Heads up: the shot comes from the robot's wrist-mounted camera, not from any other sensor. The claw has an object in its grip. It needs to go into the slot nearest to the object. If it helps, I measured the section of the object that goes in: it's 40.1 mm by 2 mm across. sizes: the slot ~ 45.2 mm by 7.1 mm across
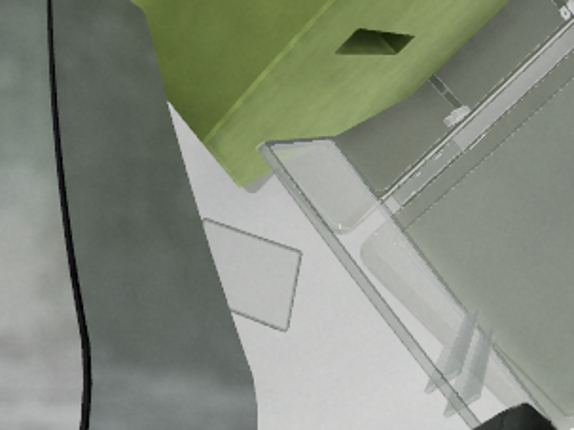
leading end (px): (300, 140)
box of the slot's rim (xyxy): [333, 28, 415, 54]
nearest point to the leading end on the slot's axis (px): (401, 66)
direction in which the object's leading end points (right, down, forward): [-0.60, -0.79, 0.11]
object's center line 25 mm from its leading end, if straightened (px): (382, 234)
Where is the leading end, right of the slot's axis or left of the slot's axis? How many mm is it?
26.6 mm left
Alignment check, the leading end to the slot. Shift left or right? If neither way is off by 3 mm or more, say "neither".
right
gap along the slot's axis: 7.2 mm
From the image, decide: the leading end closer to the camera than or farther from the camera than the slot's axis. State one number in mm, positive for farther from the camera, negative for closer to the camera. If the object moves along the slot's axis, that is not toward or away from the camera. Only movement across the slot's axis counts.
-14.9
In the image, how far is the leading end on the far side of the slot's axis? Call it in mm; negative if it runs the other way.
-14.9
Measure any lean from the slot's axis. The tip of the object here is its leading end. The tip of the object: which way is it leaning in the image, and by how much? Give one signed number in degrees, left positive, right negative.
-4°
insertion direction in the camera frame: [-0.66, -0.74, 0.10]
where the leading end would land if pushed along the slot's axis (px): (277, 114)
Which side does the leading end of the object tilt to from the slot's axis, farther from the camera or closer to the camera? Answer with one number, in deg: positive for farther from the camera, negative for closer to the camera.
1
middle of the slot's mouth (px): (380, 43)
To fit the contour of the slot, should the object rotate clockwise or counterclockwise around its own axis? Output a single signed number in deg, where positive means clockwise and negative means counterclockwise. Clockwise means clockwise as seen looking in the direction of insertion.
-6
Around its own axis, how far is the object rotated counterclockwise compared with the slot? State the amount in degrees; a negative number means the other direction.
-6
